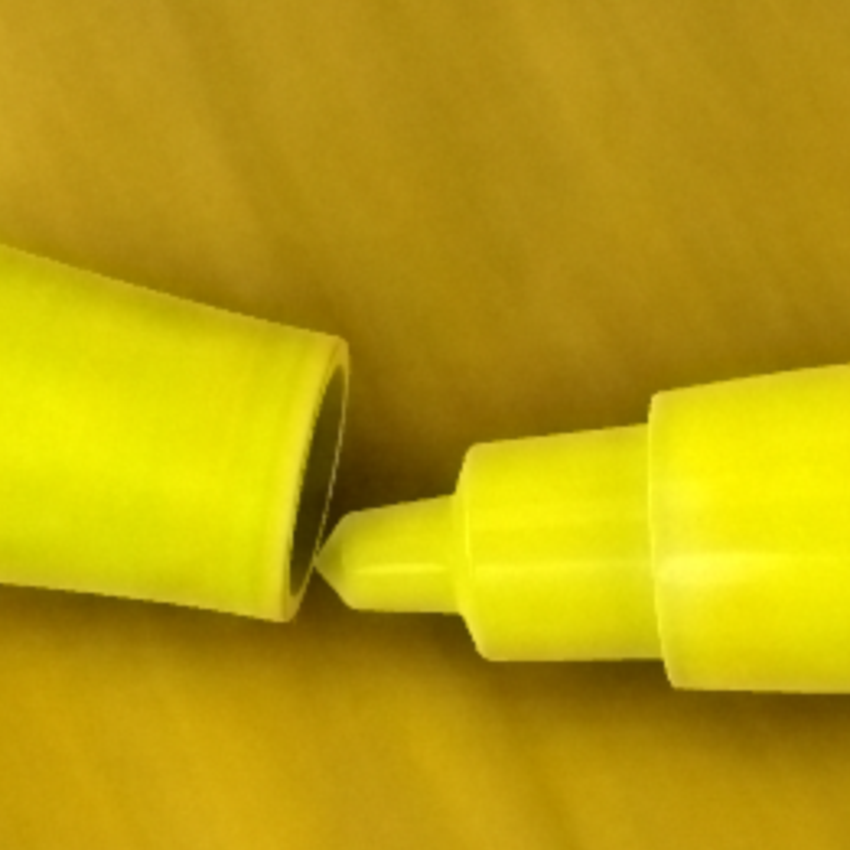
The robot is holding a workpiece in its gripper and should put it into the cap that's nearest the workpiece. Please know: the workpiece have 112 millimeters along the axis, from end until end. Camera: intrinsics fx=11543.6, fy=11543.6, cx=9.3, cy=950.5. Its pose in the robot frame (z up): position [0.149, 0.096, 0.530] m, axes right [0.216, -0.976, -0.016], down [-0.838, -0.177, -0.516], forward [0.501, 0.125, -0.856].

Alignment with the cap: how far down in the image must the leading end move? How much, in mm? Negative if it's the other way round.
-4.4
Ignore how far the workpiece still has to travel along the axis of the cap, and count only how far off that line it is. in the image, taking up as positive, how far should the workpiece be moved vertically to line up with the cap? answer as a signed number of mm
+4.4 mm
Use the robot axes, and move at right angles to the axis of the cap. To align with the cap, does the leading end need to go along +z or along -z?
+z
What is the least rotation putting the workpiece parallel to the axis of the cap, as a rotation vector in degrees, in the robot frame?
[9, 0, -12]
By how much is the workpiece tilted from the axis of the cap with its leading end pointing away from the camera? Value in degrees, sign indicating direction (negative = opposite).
1
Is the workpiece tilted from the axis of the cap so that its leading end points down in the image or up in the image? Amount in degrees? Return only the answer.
15 deg down
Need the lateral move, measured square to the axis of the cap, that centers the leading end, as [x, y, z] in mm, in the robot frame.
[3.8, -0.1, 2.3]
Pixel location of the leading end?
(312, 563)
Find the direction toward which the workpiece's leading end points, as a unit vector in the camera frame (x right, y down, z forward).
[-0.99, 0.06, 0.16]
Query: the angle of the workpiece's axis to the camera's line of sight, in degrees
82
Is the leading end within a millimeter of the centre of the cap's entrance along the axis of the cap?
Yes
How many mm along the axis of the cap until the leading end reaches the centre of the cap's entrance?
0.7 mm
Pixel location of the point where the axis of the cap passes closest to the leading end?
(328, 483)
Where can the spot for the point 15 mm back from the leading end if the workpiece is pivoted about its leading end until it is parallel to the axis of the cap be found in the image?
(583, 618)
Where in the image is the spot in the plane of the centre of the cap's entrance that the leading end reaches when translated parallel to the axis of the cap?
(300, 561)
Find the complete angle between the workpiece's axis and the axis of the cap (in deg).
15
